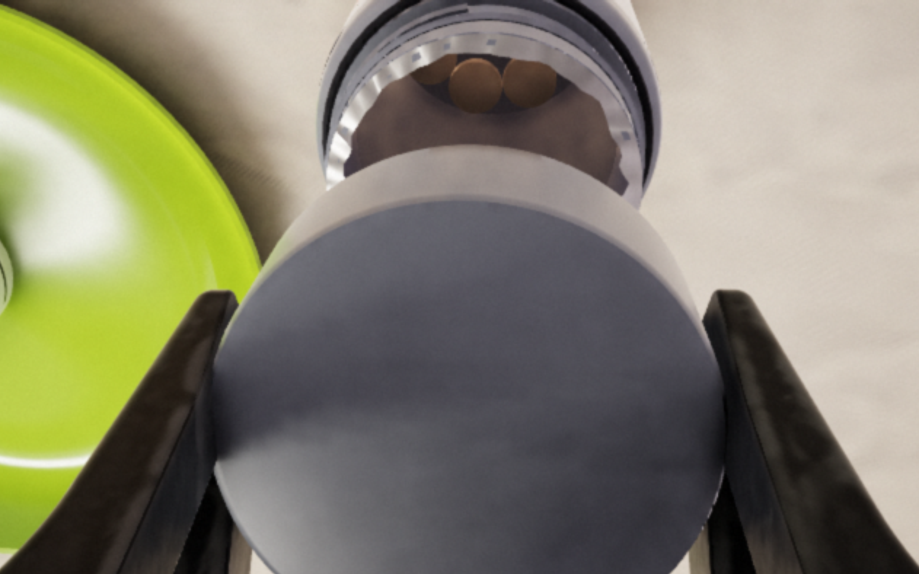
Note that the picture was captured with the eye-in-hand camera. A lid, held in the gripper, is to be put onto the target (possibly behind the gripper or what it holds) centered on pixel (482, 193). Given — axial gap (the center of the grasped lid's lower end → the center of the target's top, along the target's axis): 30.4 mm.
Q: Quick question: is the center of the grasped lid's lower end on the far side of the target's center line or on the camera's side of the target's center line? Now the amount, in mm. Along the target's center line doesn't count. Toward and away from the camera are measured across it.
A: 7.8 mm to the far side

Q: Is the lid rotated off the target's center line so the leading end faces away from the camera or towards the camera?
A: away

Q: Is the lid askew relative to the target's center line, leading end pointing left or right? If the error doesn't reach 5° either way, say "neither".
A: neither

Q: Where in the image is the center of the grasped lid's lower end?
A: (469, 369)

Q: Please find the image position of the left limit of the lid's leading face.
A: (246, 351)

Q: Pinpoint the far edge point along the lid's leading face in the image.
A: (455, 557)

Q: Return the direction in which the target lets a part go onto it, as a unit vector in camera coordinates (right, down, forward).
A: [0.09, -0.51, 0.86]

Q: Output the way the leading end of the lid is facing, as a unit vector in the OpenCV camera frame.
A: [0.09, -0.41, 0.91]

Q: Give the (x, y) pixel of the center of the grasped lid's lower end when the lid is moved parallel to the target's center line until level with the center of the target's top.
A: (478, 247)

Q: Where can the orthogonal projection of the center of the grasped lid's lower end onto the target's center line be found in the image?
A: (474, 305)

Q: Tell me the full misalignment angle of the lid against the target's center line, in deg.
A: 7
